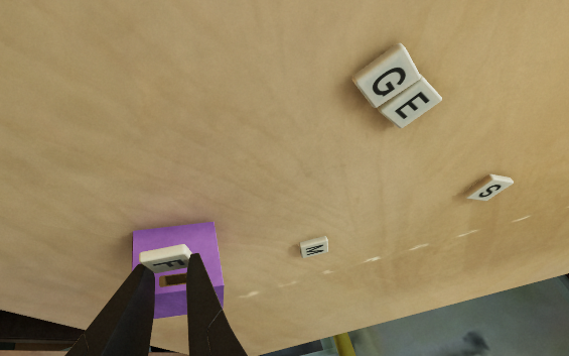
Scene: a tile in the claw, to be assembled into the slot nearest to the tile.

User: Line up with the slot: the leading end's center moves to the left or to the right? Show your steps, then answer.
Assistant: Leading end at (175, 265), slot at (183, 278)
Gap along the axis ≈ 26.9 mm
Pushed straight in, it lands at (180, 289)
Its miss has a component of 4.5 px to the left
Scale that way ≈ 2.06 px/mm
Offset = 4.5 / 2.06 = 2.2 mm
Answer: right
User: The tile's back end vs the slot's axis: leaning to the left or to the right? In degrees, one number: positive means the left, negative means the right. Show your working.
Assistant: Leading end at (175, 265)
10 mm back along its center line: (168, 259)
If it were straight, that would be at (173, 254)
The difference has a component of 5.4 px to the left
At about 2.54 px/mm, that's 5.4 / 2.54 = 2.1 mm
Its back end leans asin(2.1 / 10) = 12° that way, so its leading end points to the right
Answer: 12
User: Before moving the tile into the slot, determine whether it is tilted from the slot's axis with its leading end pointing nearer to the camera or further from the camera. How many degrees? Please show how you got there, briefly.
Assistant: Leading end at (175, 265)
10 mm back along its center line: (168, 259)
If it were straight, that would be at (173, 254)
The difference has a component of 2.9 px nearer to the camera
At about 2.26 px/mm, that's 2.9 / 2.26 = 1.3 mm
Its back end leans asin(1.3 / 10) = 7° that way, so its leading end points further from the camera
Answer: further, 7°
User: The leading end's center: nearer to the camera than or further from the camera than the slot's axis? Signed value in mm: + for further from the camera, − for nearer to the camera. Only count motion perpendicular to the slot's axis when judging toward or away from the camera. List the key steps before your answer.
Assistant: Leading end at (175, 265), slot at (183, 278)
Gap along the axis ≈ 26.9 mm
Pushed straight in, it lands at (180, 289)
Its miss has a component of 10.2 px nearer to the camera
Scale that way ≈ 1.95 px/mm
Offset = 10.2 / 1.95 = 5.2 mm
Answer: -5.2
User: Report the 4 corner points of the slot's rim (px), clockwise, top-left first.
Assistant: (163, 276), (201, 271), (202, 280), (163, 285)
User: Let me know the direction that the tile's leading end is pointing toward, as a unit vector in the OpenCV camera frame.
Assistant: [0.18, 0.47, 0.86]
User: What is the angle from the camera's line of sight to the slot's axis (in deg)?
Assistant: 24°
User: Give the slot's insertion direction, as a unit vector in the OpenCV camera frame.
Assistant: [0.00, 0.63, 0.78]
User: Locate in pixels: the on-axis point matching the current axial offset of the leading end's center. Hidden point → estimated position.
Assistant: (178, 253)
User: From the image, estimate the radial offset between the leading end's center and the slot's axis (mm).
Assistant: 5.7 mm
